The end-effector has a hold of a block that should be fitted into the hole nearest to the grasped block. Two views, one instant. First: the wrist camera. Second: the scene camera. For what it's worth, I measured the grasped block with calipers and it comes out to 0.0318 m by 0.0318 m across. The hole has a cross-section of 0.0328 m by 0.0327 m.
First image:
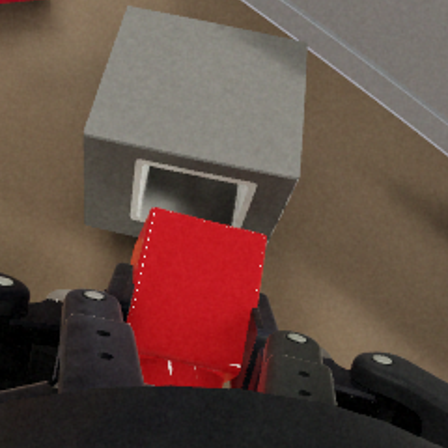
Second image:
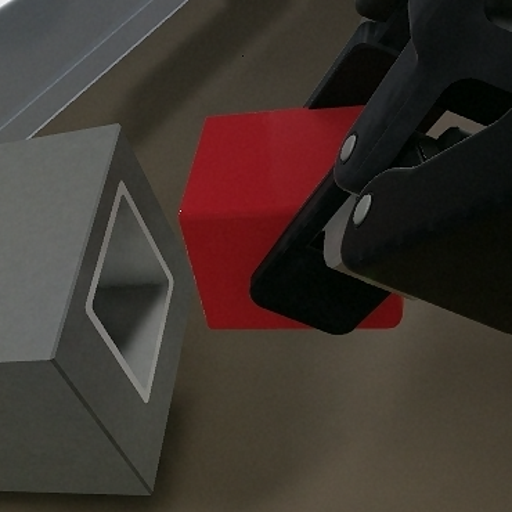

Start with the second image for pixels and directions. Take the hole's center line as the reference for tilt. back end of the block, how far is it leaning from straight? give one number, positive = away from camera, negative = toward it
+4°
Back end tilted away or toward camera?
away
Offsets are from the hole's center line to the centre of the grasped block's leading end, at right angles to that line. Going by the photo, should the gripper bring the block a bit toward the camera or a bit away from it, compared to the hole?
A bit away from the camera, 9.5 mm.
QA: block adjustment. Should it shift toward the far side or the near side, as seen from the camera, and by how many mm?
Far side, 9.5 mm
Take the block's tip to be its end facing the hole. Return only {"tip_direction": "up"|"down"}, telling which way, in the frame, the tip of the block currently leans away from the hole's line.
{"tip_direction": "up"}
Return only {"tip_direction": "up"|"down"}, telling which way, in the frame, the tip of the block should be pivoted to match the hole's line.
{"tip_direction": "down"}
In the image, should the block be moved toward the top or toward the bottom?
Bottom
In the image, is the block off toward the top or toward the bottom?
Top
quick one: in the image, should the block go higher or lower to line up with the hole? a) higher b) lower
b
